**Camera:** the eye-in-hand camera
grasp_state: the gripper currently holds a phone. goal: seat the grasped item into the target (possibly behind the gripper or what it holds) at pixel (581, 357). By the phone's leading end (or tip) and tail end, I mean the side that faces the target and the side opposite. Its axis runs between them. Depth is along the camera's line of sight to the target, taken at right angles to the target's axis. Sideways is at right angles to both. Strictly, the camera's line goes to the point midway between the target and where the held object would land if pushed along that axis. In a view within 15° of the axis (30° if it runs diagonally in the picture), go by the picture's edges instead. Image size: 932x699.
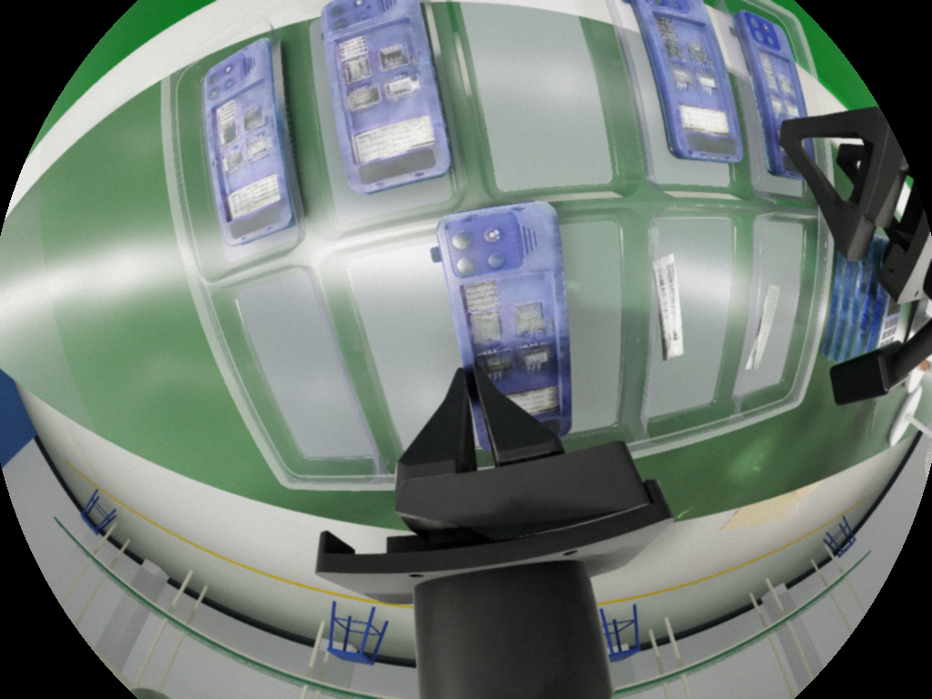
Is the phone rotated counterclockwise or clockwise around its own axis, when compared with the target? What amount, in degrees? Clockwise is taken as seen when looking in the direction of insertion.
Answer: counterclockwise, 0.6°

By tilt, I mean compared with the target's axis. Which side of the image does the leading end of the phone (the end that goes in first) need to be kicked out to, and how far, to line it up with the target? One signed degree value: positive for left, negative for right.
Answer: -3.3°

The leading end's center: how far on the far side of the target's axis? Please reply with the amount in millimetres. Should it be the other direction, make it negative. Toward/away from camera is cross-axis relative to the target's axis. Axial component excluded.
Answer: -32.8

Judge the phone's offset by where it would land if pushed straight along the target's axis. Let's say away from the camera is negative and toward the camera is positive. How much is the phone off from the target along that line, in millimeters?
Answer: +32.8 mm
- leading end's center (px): (506, 334)
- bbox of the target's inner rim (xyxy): [487, 206, 646, 470]
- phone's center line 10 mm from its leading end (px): (509, 341)
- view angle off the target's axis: 31.1°
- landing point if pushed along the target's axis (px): (506, 332)
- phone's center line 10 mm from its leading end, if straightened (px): (508, 341)
